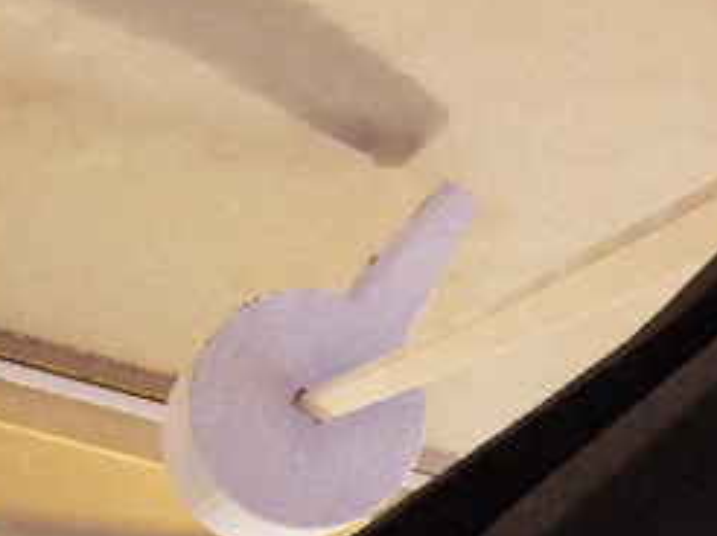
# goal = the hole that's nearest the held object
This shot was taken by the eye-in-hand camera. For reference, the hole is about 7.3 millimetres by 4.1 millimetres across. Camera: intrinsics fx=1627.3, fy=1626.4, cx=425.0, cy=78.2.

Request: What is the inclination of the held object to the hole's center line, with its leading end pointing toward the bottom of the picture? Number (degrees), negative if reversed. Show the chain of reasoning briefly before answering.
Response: Leading end at (314, 405)
50 mm back along its center line: (375, 376)
If it were straight, that would be at (383, 352)
The difference has a component of 23.8 px toward the bottom of the picture
At about 6.02 px/mm, that's 23.8 / 6.02 = 4.0 mm
Its back end leans asin(4.0 / 50) = 5° that way, so its leading end points toward the top of the picture
So: -5

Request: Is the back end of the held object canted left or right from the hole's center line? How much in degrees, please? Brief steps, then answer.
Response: Leading end at (314, 405)
50 mm back along its center line: (375, 376)
If it were straight, that would be at (383, 352)
The difference has a component of 6.9 px left
At about 5.87 px/mm, that's 6.9 / 5.87 = 1.2 mm
Its back end leans asin(1.2 / 50) = 1° that way, so its leading end points right
So: Left, 1°
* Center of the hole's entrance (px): (310, 405)
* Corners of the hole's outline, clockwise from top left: (301, 385), (331, 408), (319, 425), (289, 402)
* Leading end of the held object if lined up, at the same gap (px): (314, 402)
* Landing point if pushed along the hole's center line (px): (311, 408)
